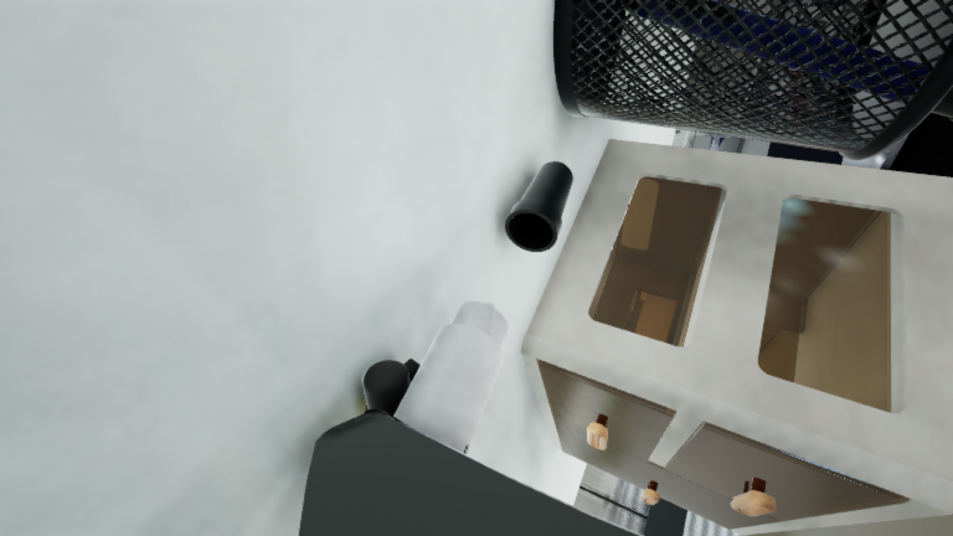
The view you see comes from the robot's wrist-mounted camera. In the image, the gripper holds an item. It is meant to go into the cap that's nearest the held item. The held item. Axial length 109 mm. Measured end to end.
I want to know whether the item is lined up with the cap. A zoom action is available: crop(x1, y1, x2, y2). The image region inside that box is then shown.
crop(330, 186, 680, 536)
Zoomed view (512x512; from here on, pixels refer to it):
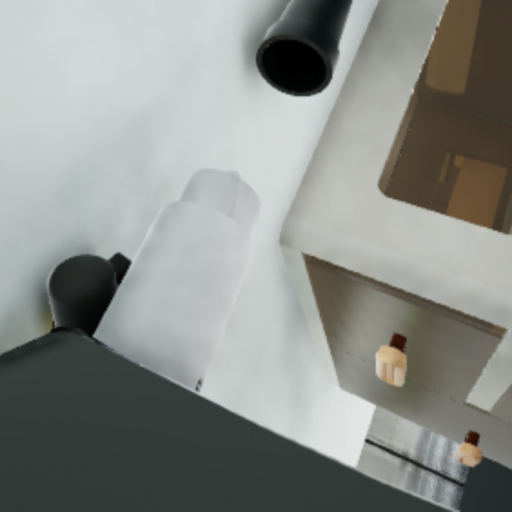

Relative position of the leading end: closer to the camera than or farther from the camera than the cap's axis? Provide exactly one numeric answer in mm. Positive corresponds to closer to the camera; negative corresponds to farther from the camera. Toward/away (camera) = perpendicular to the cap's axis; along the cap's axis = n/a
4

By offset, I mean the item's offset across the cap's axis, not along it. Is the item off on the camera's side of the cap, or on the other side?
the camera's side

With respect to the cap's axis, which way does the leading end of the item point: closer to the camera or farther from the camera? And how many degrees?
0°

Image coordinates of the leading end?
(234, 172)

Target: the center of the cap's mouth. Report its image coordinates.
(293, 66)

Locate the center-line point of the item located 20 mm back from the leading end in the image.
(188, 274)

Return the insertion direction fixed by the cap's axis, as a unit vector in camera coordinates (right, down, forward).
[0.37, -0.68, 0.64]

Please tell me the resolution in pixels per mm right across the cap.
4.8

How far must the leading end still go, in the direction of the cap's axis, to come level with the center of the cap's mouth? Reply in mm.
34 mm

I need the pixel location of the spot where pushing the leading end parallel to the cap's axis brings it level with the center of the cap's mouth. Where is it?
(292, 48)
